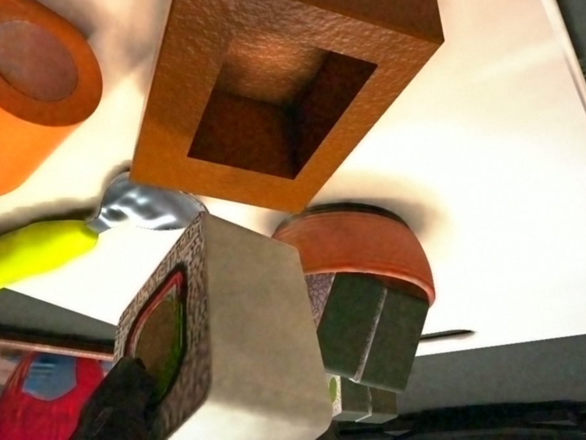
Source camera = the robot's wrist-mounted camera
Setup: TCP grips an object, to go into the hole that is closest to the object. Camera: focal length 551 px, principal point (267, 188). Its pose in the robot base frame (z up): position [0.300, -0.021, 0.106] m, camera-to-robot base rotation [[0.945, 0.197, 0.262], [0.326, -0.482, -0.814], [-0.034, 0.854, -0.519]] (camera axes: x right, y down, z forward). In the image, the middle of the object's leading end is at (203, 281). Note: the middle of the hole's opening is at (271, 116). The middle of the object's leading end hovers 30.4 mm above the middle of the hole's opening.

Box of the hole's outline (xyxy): [186, 24, 379, 180]
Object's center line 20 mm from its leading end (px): (207, 368)
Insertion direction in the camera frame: [0.03, -0.85, 0.52]
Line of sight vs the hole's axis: 51°
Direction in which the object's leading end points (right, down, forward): [-0.12, -0.64, 0.76]
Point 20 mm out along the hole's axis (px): (267, 199)
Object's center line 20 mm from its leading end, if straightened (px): (193, 382)
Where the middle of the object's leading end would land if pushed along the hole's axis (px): (215, 158)
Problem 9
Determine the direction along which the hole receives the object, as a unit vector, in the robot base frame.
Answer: [0.00, 0.00, -1.00]
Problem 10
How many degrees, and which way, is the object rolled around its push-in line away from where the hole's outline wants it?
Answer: 16° clockwise.
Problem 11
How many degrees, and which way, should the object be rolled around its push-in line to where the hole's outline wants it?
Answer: 16° counterclockwise.
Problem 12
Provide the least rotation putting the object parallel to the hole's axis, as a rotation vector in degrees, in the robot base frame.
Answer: [20, -2, 0]
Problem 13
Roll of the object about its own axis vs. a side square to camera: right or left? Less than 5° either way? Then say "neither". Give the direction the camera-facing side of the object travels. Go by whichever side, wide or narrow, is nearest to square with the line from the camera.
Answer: Right
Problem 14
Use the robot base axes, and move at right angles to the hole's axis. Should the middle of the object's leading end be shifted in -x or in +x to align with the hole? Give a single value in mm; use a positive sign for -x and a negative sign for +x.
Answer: -6.8
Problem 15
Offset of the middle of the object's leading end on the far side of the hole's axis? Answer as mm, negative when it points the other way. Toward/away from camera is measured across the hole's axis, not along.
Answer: +17.3
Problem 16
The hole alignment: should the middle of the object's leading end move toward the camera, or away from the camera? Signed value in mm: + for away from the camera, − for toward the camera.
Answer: -17.3
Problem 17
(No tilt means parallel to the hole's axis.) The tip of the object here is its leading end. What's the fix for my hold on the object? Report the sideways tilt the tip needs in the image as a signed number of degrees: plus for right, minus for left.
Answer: 7°
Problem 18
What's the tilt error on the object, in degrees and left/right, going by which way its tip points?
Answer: 7° left
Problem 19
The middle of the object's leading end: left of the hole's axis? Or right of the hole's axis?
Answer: Left
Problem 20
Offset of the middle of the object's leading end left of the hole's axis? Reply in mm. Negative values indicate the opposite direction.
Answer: +11.5
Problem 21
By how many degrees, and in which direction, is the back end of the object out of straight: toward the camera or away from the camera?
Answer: 19°, toward the camera
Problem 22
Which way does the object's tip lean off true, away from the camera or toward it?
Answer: Away
